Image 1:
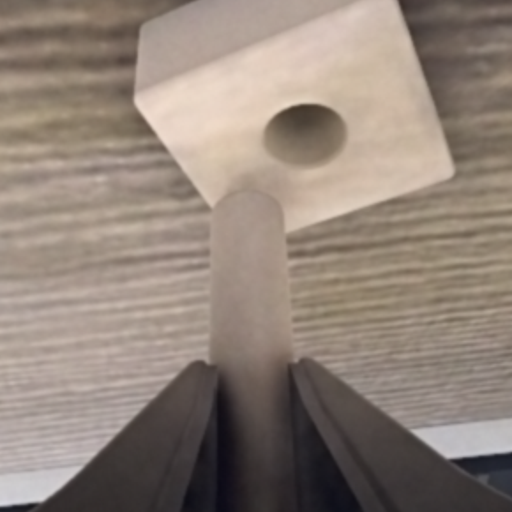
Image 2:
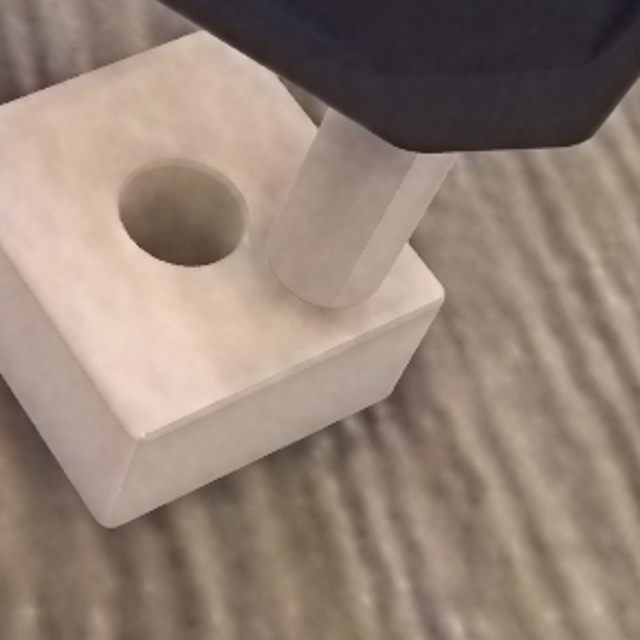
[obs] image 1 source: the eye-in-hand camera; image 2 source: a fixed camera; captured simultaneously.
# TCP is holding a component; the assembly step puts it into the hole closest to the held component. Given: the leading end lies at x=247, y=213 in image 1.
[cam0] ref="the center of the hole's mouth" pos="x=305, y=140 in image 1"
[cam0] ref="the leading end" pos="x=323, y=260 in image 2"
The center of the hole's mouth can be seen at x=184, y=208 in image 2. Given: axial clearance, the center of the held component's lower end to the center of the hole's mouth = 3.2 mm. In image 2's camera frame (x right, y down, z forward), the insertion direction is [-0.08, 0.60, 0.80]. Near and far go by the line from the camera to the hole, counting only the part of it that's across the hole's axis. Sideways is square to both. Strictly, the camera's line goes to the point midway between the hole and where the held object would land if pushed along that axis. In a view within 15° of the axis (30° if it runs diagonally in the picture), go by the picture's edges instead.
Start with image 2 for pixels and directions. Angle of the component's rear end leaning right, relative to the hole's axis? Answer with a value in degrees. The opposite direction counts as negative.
1
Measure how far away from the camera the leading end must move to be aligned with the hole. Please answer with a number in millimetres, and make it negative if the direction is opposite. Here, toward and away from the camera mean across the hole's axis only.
2.2
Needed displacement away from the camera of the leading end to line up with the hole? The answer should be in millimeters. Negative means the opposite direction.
2.2
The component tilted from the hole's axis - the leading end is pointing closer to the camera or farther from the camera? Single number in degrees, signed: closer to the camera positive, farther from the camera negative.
-1
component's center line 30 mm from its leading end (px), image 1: x=251, y=444
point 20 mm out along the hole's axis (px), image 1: x=325, y=272
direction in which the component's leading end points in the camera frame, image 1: [-0.05, -0.73, 0.68]
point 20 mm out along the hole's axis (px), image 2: x=243, y=39
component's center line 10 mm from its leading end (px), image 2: x=363, y=184
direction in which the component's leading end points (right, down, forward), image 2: [-0.09, 0.57, 0.82]
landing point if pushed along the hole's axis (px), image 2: x=312, y=284
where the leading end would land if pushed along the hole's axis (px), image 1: x=246, y=194
